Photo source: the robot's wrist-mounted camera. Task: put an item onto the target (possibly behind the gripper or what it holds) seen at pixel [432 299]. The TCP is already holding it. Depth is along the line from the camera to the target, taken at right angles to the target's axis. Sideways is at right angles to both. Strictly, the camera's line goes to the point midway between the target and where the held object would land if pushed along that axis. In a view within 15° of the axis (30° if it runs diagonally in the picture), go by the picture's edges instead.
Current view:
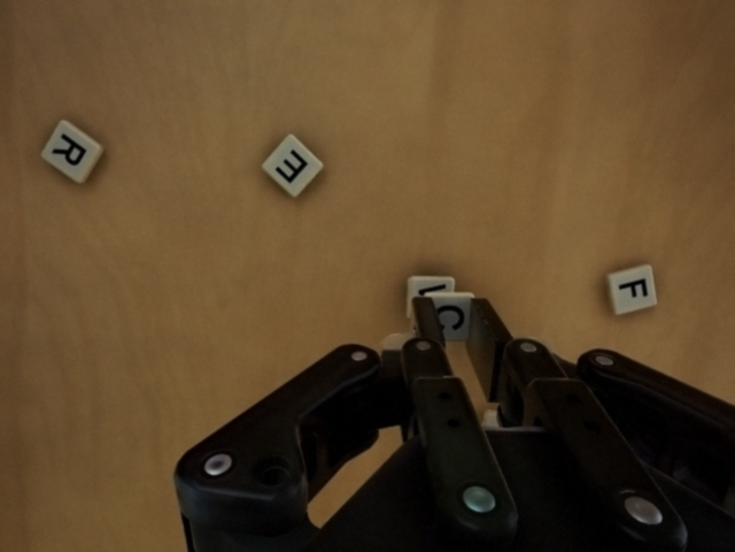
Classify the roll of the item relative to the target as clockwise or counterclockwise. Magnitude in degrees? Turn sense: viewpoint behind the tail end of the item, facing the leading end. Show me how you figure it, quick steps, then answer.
Across its leading end, its midline runs from (422, 314) to (471, 315)
Matched to the target, that would run from (422, 314) to (471, 315)
So it's rolled about 0°
So: 0 degrees
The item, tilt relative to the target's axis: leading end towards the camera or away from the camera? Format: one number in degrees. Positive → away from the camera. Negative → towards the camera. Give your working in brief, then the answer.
If it were straight, the item would be seen about 20° from end-on
It's seen about 23° from end-on
Its tail end leans 23 - 20 = 3° away from the camera, so its leading end points towards the camera
So: -3
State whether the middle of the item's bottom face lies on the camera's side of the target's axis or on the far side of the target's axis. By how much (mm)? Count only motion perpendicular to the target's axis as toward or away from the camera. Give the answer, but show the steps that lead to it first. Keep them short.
Leading end at (446, 315), target at (432, 299)
Gap along the axis ≈ 20.6 mm
Pushed straight on, it lands at (439, 300)
Its miss has a component of 4.0 px away from the camera
Scale that way ≈ 2.24 px/mm
Offset = 4.0 / 2.24 = 1.8 mm
So: far side, 1.8 mm
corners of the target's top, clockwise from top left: (410, 277), (455, 278), (452, 320), (409, 320)
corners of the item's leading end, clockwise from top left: (423, 291), (473, 291), (469, 337), (421, 337)
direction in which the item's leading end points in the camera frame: [0.00, -0.27, 0.96]
